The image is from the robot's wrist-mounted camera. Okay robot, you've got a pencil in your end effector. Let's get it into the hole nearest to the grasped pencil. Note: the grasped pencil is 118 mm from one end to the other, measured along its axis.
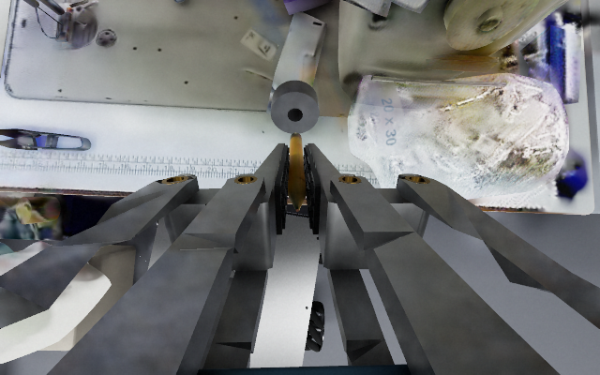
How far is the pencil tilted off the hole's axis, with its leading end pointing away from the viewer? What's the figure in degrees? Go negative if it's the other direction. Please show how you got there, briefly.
If it were straight, the pencil would be seen about 42° from end-on
It's seen about 16° from end-on
Its tail end leans 42 - 16 = 26° toward the viewer, so its leading end points away from the viewer
Answer: 26
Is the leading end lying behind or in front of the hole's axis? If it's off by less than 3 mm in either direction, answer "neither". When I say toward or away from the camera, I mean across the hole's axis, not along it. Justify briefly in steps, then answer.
Leading end at (295, 138), hole at (295, 115)
Gap along the axis ≈ 23.8 mm
Pushed straight in, it lands at (295, 122)
Its miss has a component of 7.4 px away from the viewer
Scale that way ≈ 0.82 px/mm
Offset = 7.4 / 0.82 = 9.0 mm
Answer: Behind
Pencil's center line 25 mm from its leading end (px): (296, 146)
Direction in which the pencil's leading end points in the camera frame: [-0.03, -0.50, 0.87]
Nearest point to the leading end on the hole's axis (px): (295, 130)
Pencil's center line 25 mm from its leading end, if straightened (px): (296, 156)
